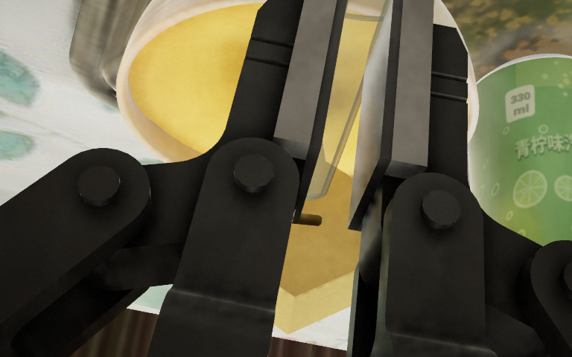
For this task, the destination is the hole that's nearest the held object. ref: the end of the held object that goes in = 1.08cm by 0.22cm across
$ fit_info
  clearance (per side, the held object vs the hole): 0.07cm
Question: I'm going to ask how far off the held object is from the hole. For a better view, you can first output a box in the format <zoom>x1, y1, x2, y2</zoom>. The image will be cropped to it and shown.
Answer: <zoom>260, 170, 360, 270</zoom>
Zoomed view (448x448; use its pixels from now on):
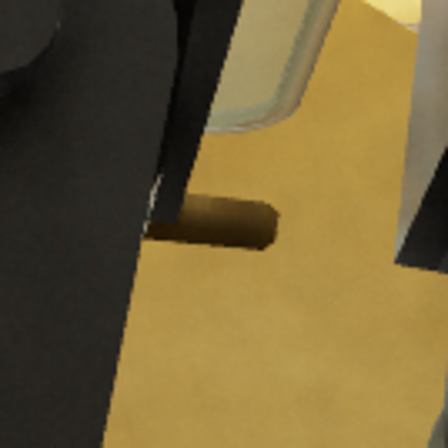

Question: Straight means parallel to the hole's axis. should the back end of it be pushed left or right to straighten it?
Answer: left

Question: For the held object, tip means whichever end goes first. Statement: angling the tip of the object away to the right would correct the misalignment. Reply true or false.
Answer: true

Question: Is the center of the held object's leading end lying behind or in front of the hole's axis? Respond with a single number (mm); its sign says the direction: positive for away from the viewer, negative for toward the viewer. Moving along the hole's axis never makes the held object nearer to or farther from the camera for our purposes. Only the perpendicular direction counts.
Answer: -1.6

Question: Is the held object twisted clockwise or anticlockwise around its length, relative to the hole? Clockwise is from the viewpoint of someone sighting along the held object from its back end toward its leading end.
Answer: anticlockwise

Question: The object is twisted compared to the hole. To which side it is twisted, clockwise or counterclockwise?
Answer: Counterclockwise

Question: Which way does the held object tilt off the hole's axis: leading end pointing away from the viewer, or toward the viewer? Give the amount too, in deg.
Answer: away, 1 deg
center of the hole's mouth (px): (184, 217)
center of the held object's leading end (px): (195, 127)
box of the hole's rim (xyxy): [89, 187, 279, 250]
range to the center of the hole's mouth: 19.3 cm
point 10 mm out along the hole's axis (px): (195, 146)
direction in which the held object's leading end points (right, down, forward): [-0.12, 0.46, 0.88]

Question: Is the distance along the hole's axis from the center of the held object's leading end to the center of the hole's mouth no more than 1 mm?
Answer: no
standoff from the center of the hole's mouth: 15.6 mm
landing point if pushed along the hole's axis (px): (178, 240)
